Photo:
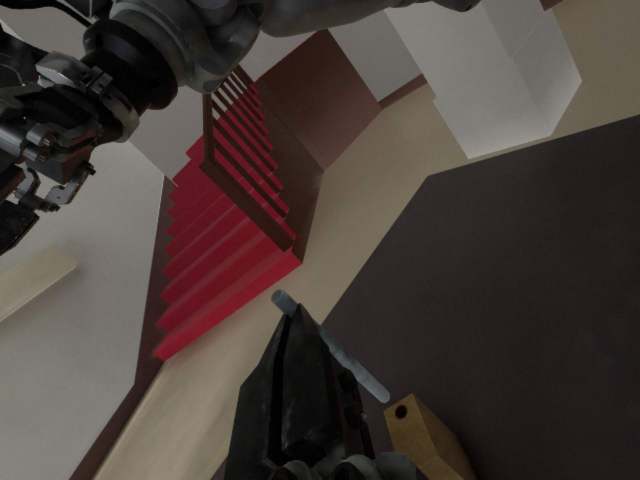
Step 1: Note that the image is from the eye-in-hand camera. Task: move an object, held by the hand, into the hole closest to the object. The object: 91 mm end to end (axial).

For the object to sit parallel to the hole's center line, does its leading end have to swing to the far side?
no

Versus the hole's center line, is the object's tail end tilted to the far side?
no

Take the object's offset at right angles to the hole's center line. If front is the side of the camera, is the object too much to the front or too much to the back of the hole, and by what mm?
Too much to the front, 4 mm.

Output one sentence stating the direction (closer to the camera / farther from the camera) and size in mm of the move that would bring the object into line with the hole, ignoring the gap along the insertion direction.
Move it 4 mm farther from the camera.

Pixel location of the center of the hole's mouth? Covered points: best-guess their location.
[401, 411]

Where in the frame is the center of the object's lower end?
[385, 397]

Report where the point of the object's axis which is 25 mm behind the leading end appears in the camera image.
[361, 375]

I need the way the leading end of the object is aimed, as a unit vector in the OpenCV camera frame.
[0.55, 0.67, 0.50]

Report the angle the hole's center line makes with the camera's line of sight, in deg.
41

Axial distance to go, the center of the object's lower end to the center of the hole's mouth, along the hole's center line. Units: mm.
20 mm

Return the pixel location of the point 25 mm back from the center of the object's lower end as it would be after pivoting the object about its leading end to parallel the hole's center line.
[356, 369]

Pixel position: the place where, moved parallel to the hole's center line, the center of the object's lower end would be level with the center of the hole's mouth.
[406, 416]

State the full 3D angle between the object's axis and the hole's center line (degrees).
11
